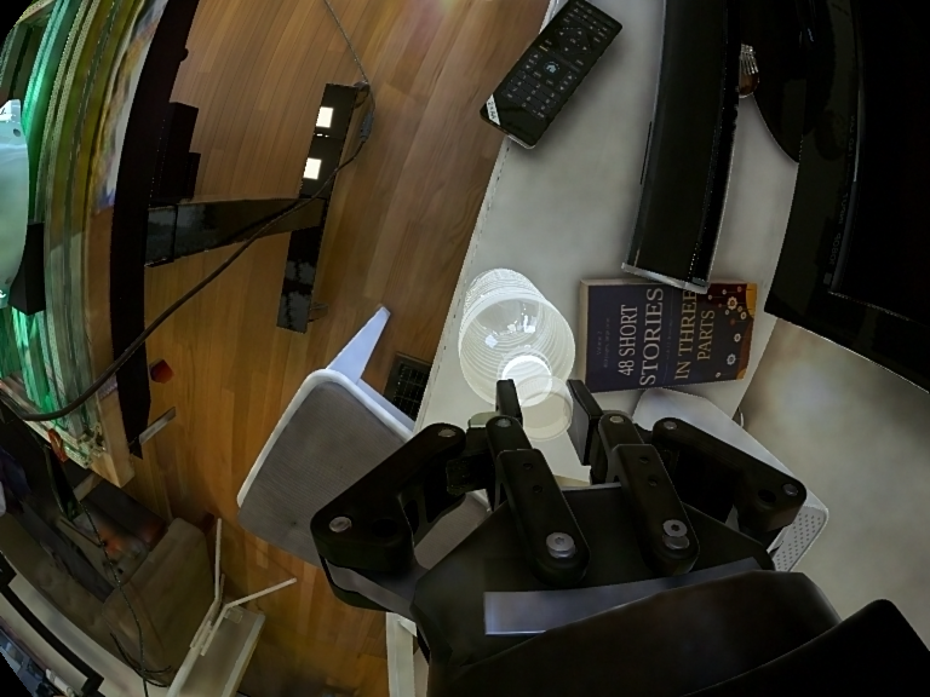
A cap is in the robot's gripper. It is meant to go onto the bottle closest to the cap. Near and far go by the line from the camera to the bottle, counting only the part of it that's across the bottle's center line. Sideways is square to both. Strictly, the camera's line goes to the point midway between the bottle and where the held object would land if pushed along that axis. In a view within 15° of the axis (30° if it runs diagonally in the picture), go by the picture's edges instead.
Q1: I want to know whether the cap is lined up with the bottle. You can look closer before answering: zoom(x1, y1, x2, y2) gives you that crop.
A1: zoom(500, 310, 630, 440)
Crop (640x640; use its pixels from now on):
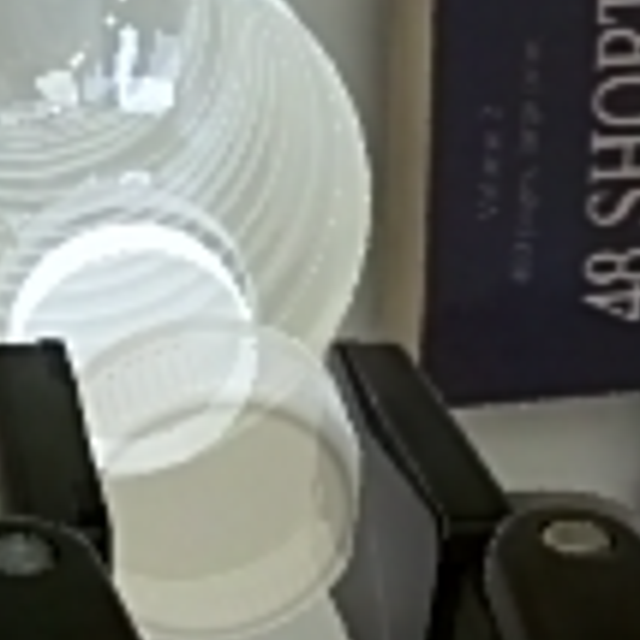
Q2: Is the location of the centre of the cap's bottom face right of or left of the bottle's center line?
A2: Right
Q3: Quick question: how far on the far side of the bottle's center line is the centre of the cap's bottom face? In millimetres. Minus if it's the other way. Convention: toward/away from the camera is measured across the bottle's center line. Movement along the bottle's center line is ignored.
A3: 9
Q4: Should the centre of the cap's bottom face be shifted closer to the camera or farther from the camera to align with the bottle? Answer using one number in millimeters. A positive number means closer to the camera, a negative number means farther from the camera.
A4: 9
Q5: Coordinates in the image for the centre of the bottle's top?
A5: [136, 363]
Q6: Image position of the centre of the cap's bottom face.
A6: [194, 453]
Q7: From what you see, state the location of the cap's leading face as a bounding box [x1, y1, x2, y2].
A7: [39, 315, 347, 580]
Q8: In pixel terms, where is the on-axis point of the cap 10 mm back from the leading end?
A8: [213, 515]
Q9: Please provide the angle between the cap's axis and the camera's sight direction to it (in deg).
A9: 33
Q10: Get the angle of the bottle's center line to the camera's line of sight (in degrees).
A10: 25
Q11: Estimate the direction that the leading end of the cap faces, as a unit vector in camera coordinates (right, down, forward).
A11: [0.01, -0.40, 0.92]
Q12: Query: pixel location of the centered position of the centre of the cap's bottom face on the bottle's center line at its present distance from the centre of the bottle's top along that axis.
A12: [141, 379]
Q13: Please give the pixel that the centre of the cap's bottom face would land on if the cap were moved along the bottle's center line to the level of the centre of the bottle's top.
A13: [189, 437]
